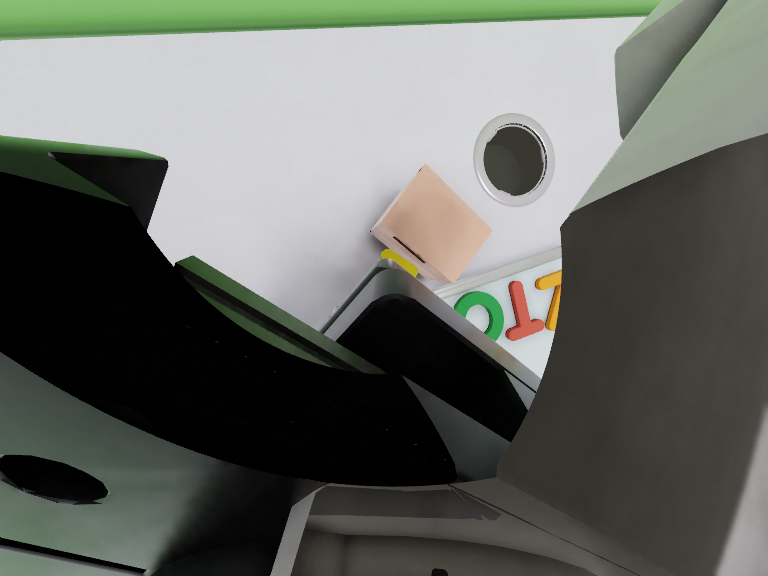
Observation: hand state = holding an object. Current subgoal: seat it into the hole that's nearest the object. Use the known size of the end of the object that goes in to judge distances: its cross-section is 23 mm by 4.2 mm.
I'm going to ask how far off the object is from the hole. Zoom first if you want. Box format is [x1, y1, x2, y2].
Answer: [370, 210, 470, 310]
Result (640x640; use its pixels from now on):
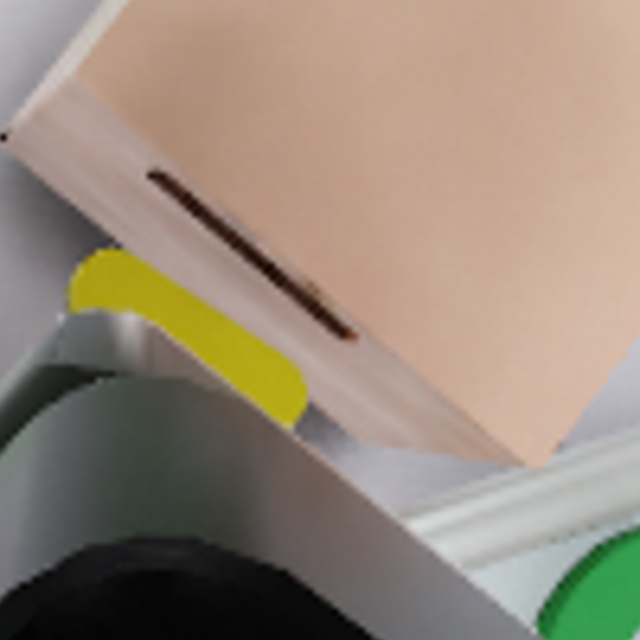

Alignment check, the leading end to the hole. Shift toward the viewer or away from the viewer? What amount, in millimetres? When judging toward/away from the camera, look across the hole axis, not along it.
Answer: away, 2.0 mm

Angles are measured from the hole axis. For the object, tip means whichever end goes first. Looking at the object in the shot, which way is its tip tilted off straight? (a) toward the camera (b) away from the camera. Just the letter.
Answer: b

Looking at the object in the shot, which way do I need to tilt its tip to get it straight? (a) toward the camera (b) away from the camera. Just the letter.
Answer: a

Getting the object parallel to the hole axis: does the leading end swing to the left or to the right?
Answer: right

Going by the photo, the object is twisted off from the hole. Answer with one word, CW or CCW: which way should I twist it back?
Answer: CW
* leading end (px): x=211, y=310
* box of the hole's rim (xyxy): [143, 166, 365, 342]
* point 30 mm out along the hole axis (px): x=52, y=530
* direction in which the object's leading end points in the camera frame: [0.52, -0.82, 0.23]
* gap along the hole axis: 6.5 mm
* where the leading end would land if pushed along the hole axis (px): x=255, y=251
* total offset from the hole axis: 2.0 mm
